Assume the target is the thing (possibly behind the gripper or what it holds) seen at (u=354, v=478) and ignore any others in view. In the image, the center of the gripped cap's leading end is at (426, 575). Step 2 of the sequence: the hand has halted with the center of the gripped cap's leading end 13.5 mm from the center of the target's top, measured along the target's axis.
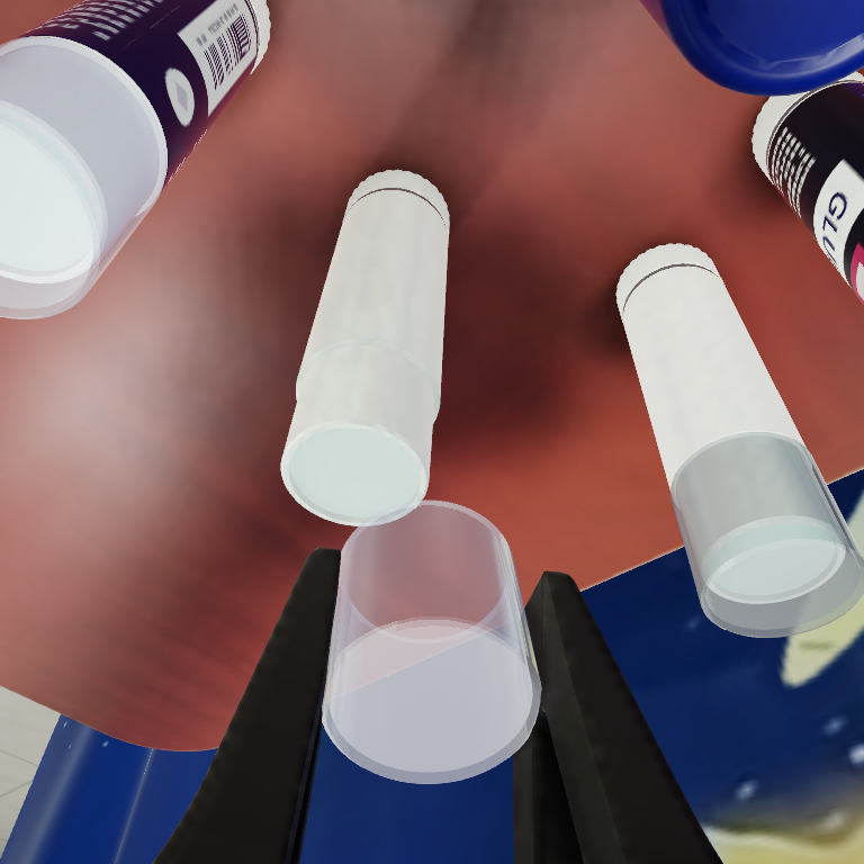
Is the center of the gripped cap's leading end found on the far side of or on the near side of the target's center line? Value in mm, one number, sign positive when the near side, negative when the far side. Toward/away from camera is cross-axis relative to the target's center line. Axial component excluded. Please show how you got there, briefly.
Leading end at (426, 575), target at (354, 478)
Gap along the axis ≈ 13.5 mm
Pushed straight on, it lands at (430, 505)
Its miss has a component of 19.4 px to the far side
Scale that way ≈ 4.55 px/mm
Offset = 19.4 / 4.55 = 4.3 mm
Final answer: -4.3

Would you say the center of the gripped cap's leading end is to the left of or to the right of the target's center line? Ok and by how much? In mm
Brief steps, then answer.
Leading end at (426, 575), target at (354, 478)
Gap along the axis ≈ 13.5 mm
Pushed straight on, it lands at (430, 505)
Its miss has a component of 77.7 px right
Scale that way ≈ 6.54 px/mm
Offset = 77.7 / 6.54 = 11.9 mm
Final answer: Right, 11.9 mm

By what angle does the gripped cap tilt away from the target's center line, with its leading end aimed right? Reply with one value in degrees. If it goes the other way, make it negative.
-2

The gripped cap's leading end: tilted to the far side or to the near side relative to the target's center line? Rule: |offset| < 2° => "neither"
Far side
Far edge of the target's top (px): (351, 527)
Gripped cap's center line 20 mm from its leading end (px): (430, 678)
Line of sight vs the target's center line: 45°
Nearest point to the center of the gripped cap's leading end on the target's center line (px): (343, 547)
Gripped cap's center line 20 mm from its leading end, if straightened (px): (418, 707)
